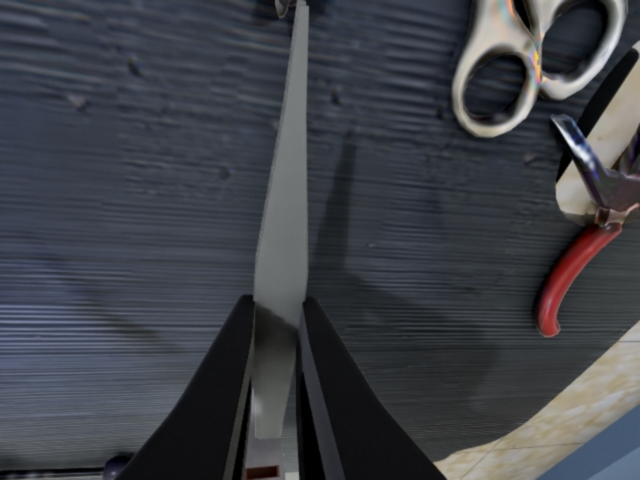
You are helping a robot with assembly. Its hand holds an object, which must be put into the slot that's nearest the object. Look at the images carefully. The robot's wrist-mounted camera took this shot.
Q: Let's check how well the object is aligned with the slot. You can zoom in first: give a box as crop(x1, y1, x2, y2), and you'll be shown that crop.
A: crop(220, 340, 360, 480)
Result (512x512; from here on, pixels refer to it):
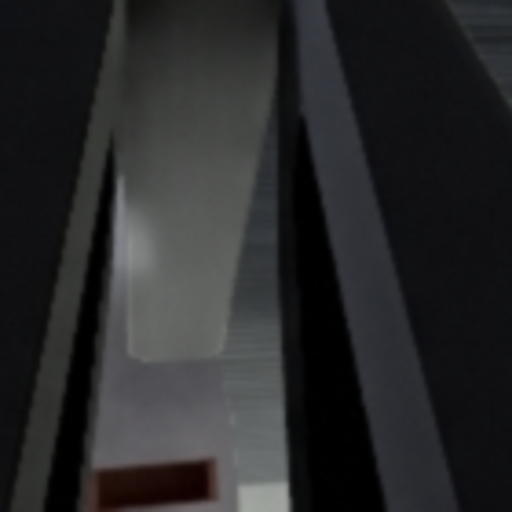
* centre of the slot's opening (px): [153, 485]
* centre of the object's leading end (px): [174, 349]
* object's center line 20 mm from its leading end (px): [183, 230]
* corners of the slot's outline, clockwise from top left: [97, 472], [207, 461], [209, 499], [97, 510]
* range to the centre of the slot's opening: 14.8 cm
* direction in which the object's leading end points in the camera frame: [-0.12, 0.78, 0.61]
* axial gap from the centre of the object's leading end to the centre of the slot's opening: 19 mm
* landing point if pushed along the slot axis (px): [164, 443]
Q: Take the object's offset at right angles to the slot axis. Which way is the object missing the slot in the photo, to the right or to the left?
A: It's missing it to the right.
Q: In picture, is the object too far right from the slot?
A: Yes
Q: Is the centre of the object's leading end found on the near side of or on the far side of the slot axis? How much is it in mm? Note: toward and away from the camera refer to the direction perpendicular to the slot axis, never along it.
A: 4 mm to the far side
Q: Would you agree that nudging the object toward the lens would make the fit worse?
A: No
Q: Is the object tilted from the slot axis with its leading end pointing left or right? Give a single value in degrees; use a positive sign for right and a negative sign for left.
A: 0.8
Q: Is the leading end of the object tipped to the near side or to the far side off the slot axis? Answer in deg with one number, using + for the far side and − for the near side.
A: 0.4
